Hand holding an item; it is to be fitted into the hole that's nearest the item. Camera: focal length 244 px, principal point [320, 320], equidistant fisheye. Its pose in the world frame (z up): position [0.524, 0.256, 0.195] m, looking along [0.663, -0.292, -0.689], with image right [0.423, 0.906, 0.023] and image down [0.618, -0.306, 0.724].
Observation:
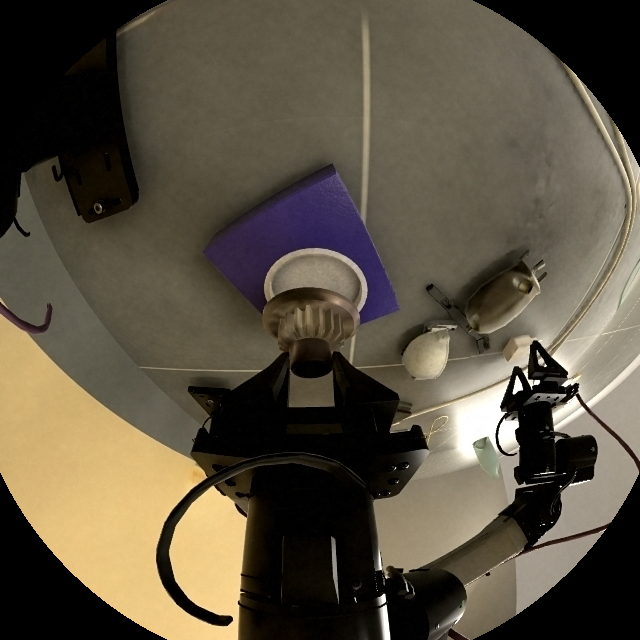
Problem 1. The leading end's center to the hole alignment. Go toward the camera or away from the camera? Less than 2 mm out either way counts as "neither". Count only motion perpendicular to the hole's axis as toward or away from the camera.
toward
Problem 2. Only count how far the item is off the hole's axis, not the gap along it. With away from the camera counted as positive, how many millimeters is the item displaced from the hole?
7.3 mm
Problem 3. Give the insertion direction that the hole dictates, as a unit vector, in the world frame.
[0.00, 0.00, -1.00]
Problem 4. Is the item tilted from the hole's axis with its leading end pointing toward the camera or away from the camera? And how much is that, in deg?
toward, 8 degrees
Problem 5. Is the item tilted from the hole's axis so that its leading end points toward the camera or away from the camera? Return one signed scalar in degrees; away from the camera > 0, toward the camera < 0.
-8
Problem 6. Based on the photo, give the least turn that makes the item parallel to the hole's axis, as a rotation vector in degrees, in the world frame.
[-4, -7, 0]
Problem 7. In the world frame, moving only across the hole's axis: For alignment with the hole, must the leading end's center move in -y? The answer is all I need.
no
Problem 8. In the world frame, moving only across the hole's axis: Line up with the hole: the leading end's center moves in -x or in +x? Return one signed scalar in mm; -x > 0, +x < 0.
4.8
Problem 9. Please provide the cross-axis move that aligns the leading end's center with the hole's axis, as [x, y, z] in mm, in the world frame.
[-4.8, 6.9, 0.0]
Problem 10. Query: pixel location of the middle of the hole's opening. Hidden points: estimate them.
[316, 294]
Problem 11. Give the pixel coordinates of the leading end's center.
[311, 319]
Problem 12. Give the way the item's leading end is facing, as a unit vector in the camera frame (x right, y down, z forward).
[-0.01, -0.81, 0.58]
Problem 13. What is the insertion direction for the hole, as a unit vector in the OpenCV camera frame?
[-0.02, -0.72, 0.69]
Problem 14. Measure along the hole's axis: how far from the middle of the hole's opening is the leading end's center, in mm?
22.9 mm
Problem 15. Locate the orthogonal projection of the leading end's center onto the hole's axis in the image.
[316, 312]
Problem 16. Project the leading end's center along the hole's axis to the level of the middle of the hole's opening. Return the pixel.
[311, 300]
